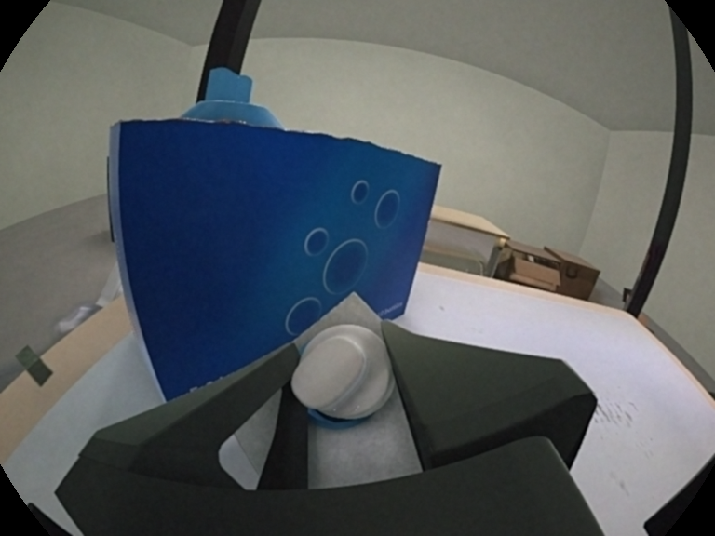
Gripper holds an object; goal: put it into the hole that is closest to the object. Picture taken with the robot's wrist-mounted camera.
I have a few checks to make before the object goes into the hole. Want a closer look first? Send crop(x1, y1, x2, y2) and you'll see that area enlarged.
crop(230, 290, 470, 530)
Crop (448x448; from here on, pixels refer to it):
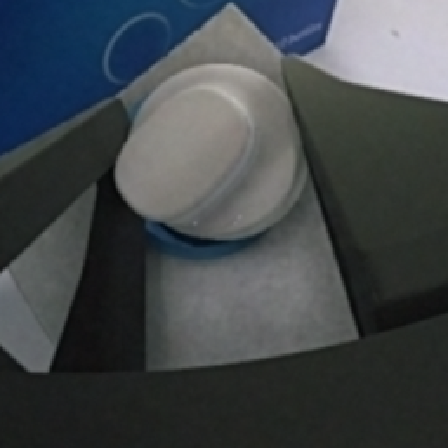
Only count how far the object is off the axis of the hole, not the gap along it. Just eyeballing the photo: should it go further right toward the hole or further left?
It should go further left.
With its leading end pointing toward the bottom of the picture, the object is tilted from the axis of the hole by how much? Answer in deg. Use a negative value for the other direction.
-1.6
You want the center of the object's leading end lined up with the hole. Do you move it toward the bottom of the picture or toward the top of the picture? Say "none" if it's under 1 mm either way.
none
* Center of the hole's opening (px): [197, 163]
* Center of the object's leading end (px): [226, 159]
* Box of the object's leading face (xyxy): [150, 84, 308, 239]
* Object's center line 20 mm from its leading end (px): [201, 139]
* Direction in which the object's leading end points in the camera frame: [0.19, 0.52, 0.83]
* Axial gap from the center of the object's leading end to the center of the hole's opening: 1.2 mm
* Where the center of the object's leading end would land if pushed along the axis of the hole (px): [228, 160]
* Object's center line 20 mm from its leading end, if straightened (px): [202, 136]
